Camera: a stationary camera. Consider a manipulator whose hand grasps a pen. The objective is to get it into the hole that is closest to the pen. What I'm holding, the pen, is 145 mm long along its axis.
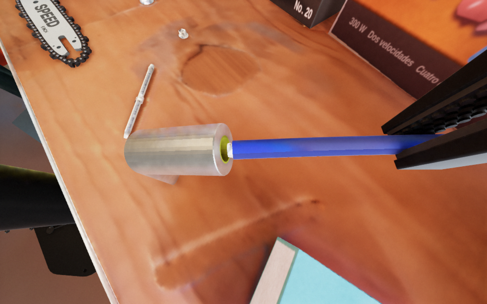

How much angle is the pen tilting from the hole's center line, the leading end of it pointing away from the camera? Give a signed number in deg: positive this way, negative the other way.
-14
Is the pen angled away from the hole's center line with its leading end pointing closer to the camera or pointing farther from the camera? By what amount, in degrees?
closer, 14 degrees
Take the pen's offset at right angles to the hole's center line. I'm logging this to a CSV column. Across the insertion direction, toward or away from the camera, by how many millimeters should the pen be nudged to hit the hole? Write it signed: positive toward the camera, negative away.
-5.5
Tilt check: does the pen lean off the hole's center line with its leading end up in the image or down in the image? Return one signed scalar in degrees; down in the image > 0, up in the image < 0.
0
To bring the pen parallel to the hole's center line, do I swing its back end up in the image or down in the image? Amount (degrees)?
0 degrees
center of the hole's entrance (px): [225, 149]
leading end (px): [227, 150]
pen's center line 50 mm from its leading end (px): [330, 146]
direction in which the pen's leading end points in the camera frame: [-1.00, 0.03, 0.02]
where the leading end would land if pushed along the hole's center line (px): [221, 150]
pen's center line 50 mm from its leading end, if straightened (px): [343, 146]
